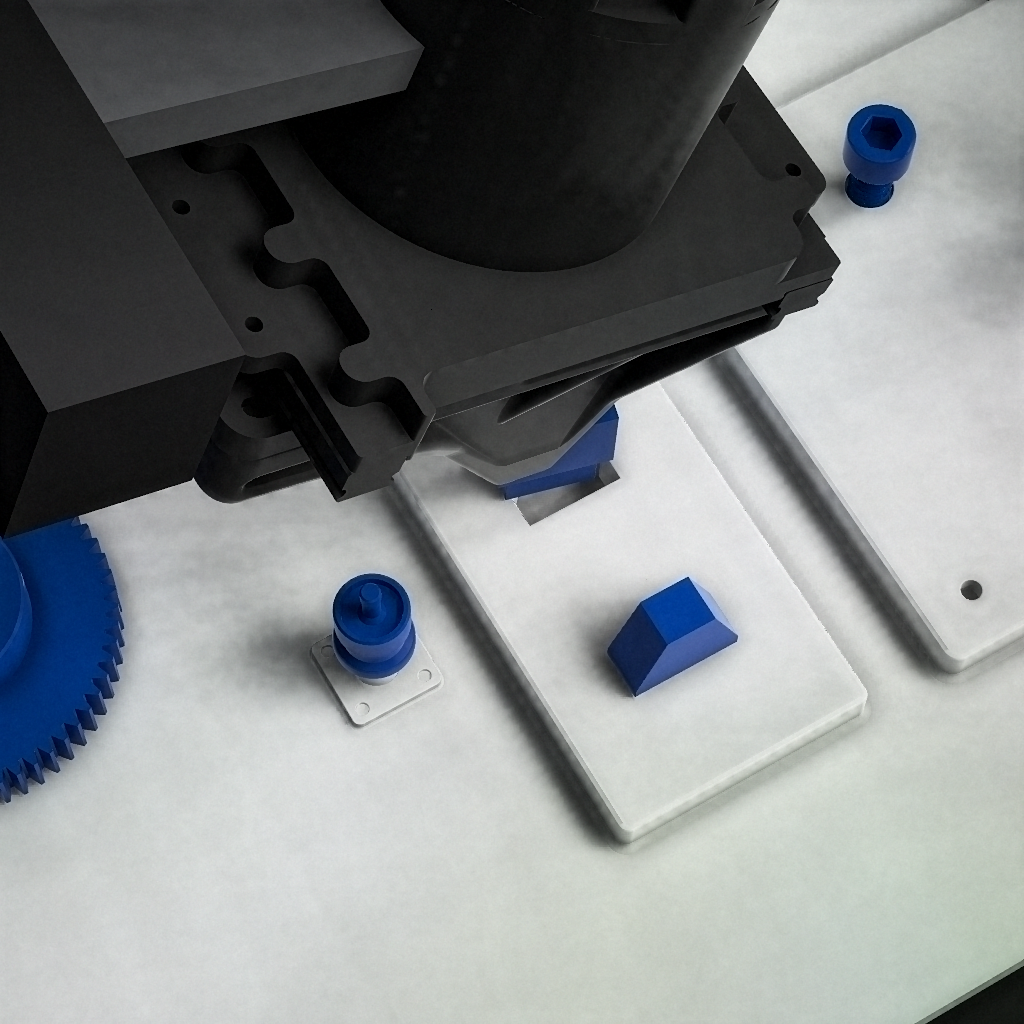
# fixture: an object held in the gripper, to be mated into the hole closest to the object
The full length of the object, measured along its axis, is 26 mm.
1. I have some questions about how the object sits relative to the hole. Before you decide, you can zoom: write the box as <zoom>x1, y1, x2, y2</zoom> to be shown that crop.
<zoom>420, 350, 660, 590</zoom>
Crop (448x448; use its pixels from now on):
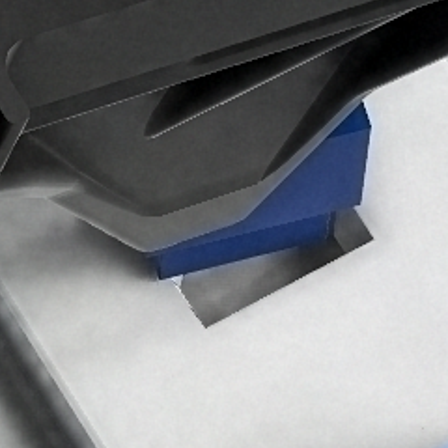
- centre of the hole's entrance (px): [262, 241]
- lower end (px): [231, 223]
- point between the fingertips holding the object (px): [147, 174]
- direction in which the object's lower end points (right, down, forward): [-0.03, 0.42, 0.91]

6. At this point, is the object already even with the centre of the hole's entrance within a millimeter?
yes
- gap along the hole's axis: 0.5 mm
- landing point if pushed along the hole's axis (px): [231, 225]

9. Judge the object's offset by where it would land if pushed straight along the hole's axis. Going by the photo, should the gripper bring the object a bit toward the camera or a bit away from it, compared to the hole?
A bit toward the camera, 1.5 mm.

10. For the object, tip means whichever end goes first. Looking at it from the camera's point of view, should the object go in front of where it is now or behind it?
front
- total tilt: 1.1°
